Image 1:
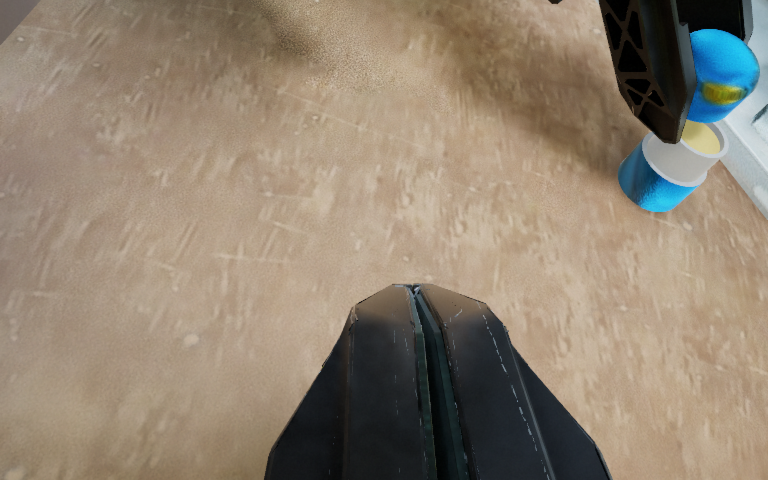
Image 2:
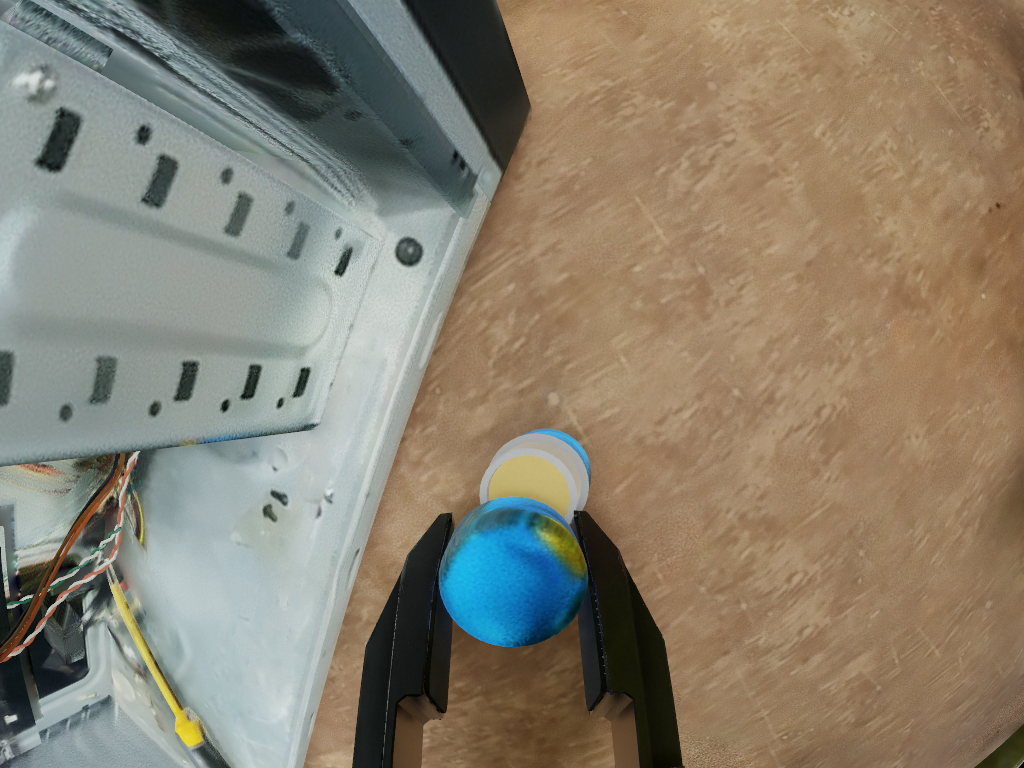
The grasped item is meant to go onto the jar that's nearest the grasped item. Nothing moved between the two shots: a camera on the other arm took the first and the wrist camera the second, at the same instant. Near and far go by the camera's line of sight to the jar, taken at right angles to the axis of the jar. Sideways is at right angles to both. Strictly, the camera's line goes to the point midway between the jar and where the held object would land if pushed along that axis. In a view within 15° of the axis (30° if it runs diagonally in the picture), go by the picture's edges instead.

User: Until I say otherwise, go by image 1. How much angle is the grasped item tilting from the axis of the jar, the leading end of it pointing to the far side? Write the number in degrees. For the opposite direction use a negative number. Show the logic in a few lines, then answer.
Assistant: If it were straight, the grasped item would be seen about 59° from end-on
It's seen about 48° from end-on
Its back end leans 59 - 48 = 11° to the near side, so its leading end points to the far side
Answer: +11
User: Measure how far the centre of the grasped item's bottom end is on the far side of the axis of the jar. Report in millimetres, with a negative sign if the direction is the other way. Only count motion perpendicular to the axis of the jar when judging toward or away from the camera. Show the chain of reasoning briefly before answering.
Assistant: Image 1: leading end at (693, 90), jar at (699, 132)
Image 2: leading end at (513, 559), jar at (527, 497)
Let g be the gap along the axis, d the offset away from image 1's camera, and s the offset to the right in image 1
s ≈ -13.7 mm
In image 1 it looks 11.1 mm out along the axis: 0.84 g + 0.55 d + 0.02 s = 11.1
In image 2 it looks 6.8 mm across the axis (right is positive): -0.79 d - 0.61 s = 6.8
Solving: g = 12.3 mm, d = 2.0 mm
Answer: +2.0
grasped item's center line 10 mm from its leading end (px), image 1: (708, 74)
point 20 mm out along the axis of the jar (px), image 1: (732, 99)
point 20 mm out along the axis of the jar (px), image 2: (513, 515)
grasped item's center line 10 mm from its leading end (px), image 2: (513, 572)
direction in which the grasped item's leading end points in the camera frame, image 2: [0.00, 0.03, 1.00]
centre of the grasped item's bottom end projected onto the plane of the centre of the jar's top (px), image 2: (521, 544)
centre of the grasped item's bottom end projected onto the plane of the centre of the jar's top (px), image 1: (675, 110)
